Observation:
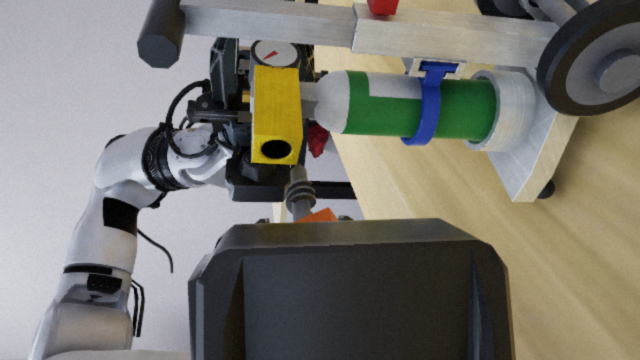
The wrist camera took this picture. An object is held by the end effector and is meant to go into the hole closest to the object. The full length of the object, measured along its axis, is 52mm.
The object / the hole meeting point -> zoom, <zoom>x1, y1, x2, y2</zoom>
<zoom>230, 120, 370, 260</zoom>
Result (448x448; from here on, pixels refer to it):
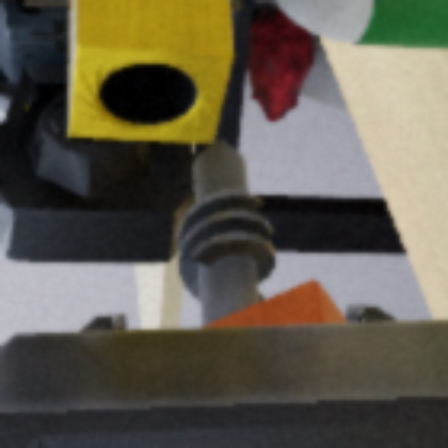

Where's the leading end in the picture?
[218, 146]

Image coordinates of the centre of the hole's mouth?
[147, 97]

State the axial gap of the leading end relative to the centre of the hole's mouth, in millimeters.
2.9 mm

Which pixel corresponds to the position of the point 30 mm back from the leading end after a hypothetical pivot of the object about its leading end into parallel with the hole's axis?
[232, 341]

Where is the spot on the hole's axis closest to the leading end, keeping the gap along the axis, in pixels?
[148, 115]

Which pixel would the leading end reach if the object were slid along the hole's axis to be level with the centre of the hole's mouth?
[216, 129]

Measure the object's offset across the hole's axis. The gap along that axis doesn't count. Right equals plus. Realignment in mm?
-9.0 mm

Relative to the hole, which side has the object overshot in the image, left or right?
Right

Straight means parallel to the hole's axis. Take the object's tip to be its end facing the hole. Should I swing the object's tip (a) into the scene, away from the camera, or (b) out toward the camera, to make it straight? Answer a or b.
b

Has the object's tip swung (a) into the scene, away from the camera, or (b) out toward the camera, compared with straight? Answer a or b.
a

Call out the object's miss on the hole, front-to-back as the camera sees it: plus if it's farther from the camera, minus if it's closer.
+7.7 mm

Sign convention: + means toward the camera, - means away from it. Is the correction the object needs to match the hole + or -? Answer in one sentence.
The correction is +.
